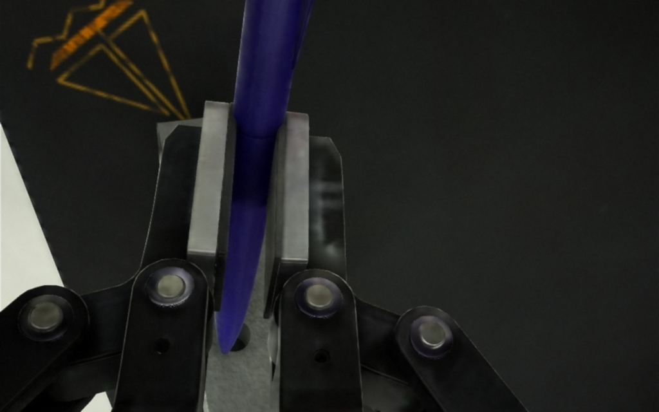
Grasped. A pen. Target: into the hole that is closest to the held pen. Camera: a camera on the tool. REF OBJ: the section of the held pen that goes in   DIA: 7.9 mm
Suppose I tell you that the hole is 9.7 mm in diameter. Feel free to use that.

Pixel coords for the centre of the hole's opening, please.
[234, 335]

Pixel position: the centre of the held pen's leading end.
[225, 350]

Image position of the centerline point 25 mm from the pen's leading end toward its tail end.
[232, 301]

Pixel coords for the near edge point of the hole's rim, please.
[231, 351]

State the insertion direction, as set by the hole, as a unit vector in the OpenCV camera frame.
[-0.17, 0.47, 0.87]

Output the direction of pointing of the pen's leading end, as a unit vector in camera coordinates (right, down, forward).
[-0.18, 0.67, 0.72]

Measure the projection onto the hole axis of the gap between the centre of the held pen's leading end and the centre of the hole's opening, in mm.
3.0

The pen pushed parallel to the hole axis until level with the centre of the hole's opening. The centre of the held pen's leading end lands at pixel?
[224, 353]

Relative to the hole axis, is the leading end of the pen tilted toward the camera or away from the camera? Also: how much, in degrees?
14° toward

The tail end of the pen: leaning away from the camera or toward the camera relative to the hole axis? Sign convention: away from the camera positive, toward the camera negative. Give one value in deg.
14

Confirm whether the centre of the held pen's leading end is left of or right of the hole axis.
Left

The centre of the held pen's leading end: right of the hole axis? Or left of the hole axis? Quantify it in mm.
1.9 mm left

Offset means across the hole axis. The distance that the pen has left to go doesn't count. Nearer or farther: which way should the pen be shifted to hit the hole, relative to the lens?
Farther

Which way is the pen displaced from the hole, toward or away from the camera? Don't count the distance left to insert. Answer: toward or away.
toward
